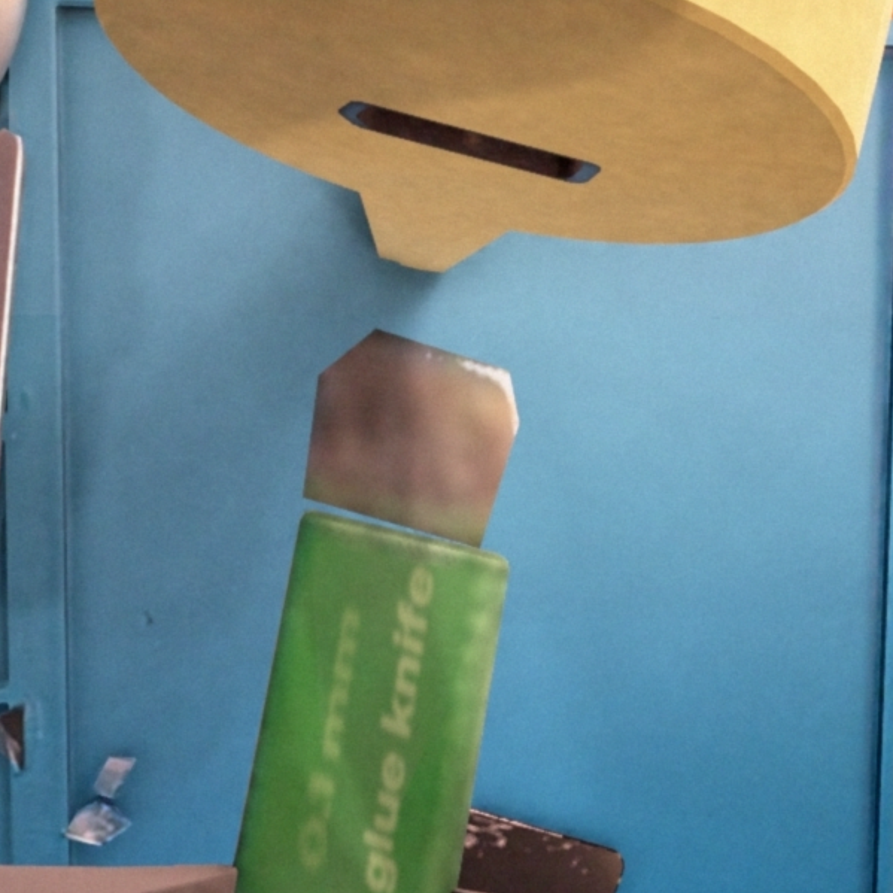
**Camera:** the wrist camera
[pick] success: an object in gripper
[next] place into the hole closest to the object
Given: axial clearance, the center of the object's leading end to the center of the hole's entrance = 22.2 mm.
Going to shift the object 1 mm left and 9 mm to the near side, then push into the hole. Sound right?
Not yet. That move goes the wrong way. Shift the object 1 mm left and 9 mm to the far side. Then guide it straight in.
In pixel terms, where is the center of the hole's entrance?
(468, 143)
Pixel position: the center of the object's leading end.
(438, 341)
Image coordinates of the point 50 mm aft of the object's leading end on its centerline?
(341, 843)
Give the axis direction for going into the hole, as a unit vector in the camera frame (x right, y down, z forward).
[0.22, -0.98, -0.03]
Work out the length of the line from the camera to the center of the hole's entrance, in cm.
9.1 cm
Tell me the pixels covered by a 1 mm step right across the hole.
9.2
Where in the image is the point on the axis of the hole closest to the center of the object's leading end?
(423, 343)
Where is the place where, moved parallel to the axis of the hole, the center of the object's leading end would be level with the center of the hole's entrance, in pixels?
(488, 117)
